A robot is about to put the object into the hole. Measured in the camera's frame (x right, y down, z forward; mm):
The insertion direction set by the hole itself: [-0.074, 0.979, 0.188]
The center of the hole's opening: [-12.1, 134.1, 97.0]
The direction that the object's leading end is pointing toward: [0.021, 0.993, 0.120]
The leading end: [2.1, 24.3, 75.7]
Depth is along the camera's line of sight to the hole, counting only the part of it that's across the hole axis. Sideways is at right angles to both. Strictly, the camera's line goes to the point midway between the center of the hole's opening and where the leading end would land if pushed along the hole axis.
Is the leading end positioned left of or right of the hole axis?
right
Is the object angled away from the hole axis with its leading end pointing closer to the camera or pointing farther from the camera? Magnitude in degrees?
closer, 4°
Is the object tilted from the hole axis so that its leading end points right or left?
right
